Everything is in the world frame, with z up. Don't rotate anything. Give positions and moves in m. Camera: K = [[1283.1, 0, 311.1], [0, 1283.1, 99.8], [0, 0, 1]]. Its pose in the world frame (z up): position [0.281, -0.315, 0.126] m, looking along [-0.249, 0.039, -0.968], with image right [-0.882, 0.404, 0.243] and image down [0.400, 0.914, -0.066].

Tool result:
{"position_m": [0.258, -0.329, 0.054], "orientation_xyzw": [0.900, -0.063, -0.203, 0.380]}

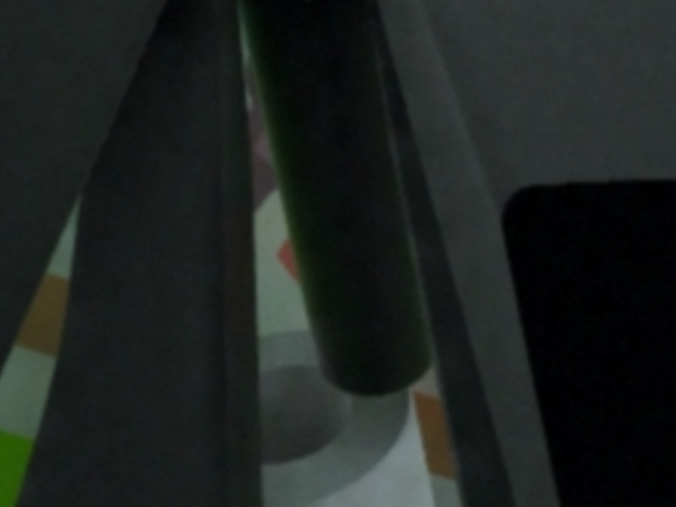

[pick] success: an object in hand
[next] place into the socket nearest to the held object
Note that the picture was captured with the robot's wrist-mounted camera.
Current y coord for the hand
-0.329
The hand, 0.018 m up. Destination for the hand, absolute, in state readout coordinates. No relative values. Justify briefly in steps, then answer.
Now at [0.258, -0.329, 0.054]
Move by [0.000, 0.000, 0.018]
x: 0.258 + 0.000 = 0.258
y: -0.329 + 0.000 = -0.329
z: 0.054 + 0.018 = 0.072
Answer: [0.258, -0.329, 0.072]
